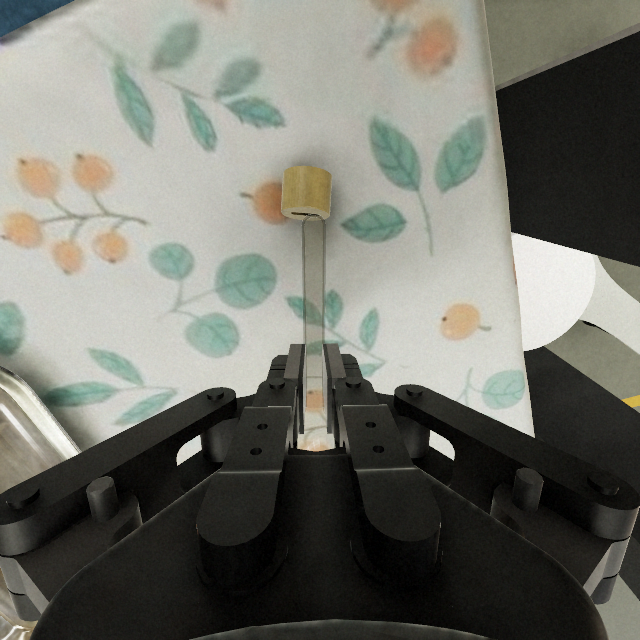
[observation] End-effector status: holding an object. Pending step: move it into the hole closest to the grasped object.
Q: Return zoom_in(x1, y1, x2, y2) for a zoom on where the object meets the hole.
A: zoom_in(250, 190, 360, 300)
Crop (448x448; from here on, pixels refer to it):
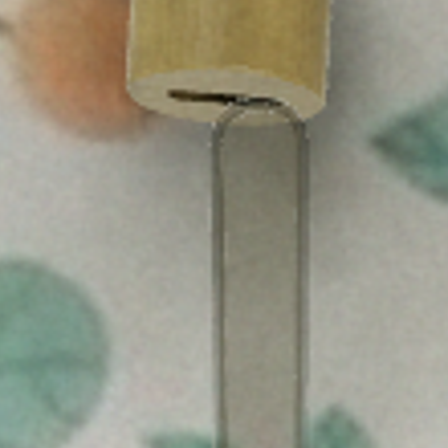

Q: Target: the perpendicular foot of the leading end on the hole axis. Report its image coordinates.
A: (225, 105)

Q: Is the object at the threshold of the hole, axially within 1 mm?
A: Yes

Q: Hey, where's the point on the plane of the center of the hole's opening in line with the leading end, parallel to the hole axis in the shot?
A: (259, 91)

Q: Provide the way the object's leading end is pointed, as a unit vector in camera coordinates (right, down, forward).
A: [-0.01, -1.00, 0.00]

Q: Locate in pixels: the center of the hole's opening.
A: (225, 99)

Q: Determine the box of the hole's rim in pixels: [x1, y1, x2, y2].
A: [167, 90, 284, 107]

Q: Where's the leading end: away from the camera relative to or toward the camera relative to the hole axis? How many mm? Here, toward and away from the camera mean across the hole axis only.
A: Toward, 4.3 mm

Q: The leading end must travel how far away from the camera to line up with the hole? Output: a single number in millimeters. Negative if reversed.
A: 4.3

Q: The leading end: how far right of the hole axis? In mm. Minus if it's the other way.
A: 3.7

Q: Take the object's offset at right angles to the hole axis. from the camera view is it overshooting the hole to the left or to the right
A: to the right

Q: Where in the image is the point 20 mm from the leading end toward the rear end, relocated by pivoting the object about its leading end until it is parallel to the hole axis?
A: (248, 279)

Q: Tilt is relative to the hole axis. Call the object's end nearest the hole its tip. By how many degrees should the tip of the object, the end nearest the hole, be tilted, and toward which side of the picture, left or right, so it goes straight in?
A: 4° to the right

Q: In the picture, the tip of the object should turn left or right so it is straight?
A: right

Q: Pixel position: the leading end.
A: (259, 97)

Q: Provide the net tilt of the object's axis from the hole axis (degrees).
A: 4°
